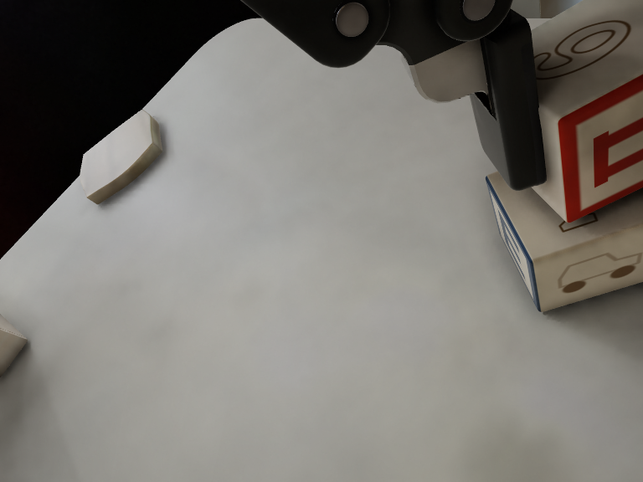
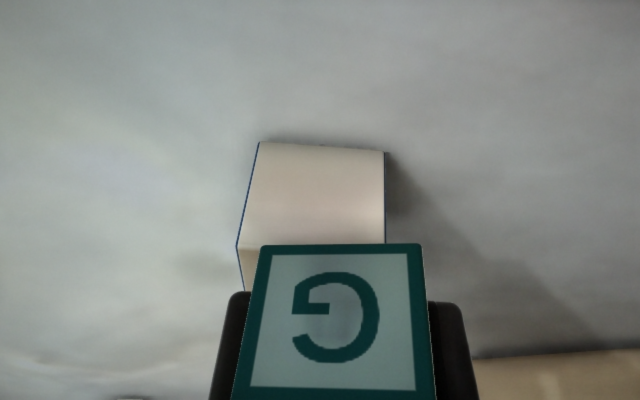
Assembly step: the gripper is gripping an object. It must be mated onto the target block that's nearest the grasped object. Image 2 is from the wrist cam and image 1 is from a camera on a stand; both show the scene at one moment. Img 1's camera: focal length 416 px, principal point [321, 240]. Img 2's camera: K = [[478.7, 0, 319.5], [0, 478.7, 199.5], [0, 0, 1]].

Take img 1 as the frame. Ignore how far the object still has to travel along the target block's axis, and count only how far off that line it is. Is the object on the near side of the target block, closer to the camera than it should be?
No
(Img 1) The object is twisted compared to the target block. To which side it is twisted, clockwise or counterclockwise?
Counterclockwise
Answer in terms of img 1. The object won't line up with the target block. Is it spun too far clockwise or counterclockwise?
It's spun 9° too far counterclockwise.
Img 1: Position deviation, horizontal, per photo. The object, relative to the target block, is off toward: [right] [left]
Right
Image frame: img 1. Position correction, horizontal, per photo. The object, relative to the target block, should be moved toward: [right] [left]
Left
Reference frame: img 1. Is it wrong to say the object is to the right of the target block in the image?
No
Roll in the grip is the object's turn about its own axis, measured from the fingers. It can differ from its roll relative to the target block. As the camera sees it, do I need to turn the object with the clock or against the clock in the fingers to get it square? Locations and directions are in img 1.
with
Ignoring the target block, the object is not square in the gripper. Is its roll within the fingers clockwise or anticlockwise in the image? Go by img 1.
Anticlockwise
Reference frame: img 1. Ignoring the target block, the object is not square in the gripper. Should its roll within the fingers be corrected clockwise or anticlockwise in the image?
Clockwise
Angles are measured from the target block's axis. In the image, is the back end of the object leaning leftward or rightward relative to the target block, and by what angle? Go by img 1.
Leftward, 2°
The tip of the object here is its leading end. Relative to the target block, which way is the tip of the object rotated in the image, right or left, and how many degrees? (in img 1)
Right, 2 degrees
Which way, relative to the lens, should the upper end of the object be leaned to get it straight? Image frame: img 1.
Toward the lens
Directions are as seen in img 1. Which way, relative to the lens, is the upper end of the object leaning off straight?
Away from the lens
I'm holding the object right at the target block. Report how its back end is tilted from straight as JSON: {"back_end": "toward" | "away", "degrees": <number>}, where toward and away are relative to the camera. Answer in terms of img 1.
{"back_end": "away", "degrees": 5}
